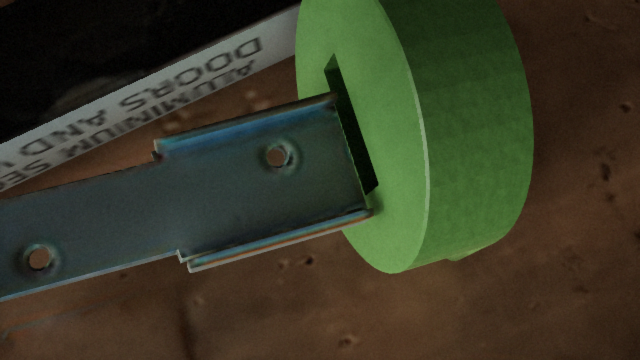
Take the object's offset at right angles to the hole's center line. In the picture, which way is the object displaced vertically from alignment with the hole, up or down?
Down

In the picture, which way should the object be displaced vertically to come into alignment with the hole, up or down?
Up

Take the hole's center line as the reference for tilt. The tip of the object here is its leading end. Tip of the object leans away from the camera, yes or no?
No

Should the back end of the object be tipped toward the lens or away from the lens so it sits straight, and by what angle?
Toward the lens, 4.3°

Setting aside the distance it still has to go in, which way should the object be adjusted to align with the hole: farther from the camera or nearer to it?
Farther
